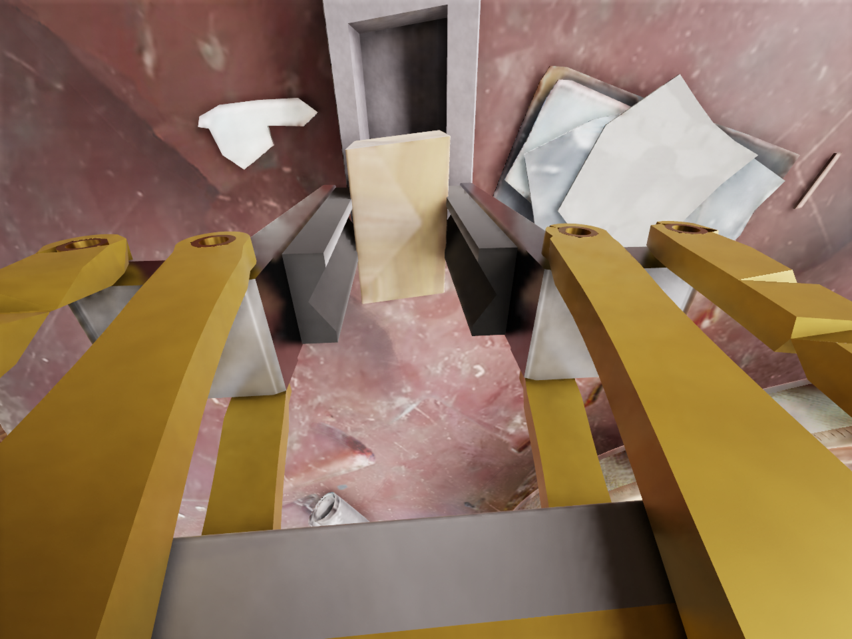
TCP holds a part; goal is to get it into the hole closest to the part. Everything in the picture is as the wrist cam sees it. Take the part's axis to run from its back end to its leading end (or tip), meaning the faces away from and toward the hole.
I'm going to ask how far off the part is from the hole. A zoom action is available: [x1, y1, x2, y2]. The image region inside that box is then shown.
[190, 0, 680, 490]
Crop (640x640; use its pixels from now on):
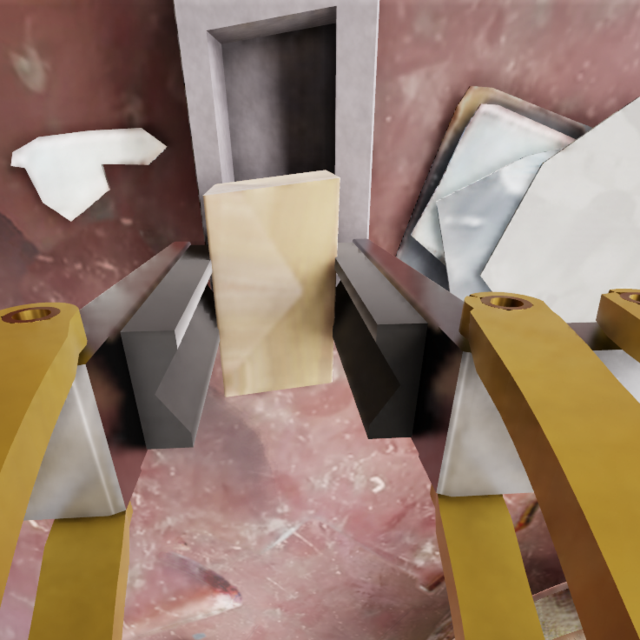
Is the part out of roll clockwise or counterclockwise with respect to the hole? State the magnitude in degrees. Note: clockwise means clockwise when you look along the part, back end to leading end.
clockwise, 1°
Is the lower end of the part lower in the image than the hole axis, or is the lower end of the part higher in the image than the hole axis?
lower
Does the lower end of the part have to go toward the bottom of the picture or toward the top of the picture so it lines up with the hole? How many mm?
up, 32 mm
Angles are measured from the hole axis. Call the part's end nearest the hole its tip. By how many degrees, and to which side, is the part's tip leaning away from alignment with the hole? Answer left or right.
8 degrees, left
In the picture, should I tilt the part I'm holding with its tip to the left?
No
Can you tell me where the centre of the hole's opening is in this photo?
(276, 144)
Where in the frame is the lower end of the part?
(273, 271)
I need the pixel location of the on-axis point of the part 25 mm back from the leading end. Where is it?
(275, 296)
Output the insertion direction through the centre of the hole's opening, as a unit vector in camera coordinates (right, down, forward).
[0.05, -0.52, 0.85]
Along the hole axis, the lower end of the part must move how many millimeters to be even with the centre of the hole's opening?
Can't tell exactly from nearly end-on: roughly 0 to 14 mm. A side view would help.
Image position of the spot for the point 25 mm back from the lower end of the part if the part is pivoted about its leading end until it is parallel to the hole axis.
(262, 295)
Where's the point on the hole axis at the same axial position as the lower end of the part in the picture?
(275, 144)
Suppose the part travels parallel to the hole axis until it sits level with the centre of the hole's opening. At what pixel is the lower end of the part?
(274, 269)
